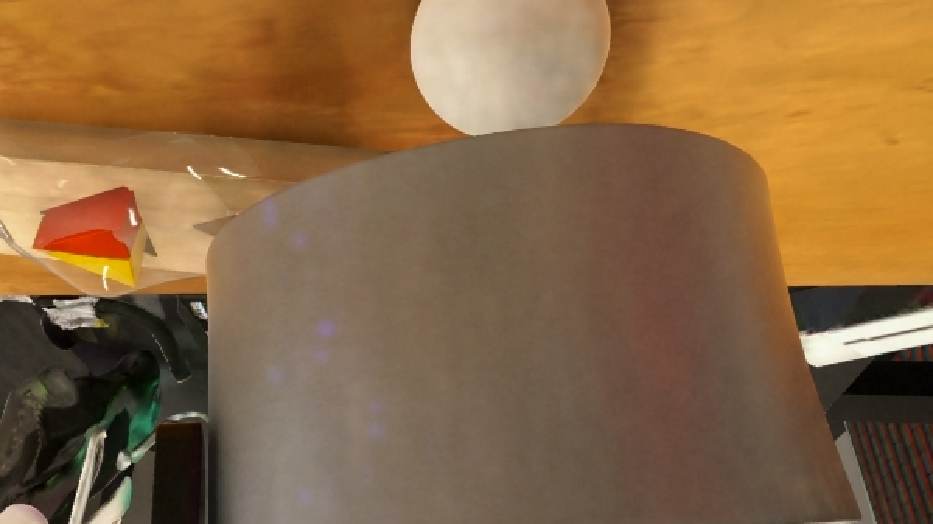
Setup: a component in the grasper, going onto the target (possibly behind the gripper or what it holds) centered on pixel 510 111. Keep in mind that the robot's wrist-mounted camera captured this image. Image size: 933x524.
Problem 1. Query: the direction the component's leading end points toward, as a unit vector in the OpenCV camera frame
[-0.06, -0.94, 0.33]
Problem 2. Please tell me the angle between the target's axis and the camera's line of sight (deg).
46
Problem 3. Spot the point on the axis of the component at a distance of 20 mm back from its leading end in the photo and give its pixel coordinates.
(482, 366)
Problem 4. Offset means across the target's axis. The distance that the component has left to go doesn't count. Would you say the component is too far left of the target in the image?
Yes
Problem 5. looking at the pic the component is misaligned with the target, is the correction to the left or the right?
to the right
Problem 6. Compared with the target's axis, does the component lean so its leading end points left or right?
Left
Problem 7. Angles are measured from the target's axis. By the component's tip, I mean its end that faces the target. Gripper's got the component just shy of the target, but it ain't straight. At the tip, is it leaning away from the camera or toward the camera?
Toward
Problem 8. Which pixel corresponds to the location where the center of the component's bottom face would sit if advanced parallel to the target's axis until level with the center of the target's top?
(464, 115)
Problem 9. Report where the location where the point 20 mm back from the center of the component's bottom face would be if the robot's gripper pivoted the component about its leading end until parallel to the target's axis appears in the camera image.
(467, 356)
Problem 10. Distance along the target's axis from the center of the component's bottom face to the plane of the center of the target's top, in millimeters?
34 mm
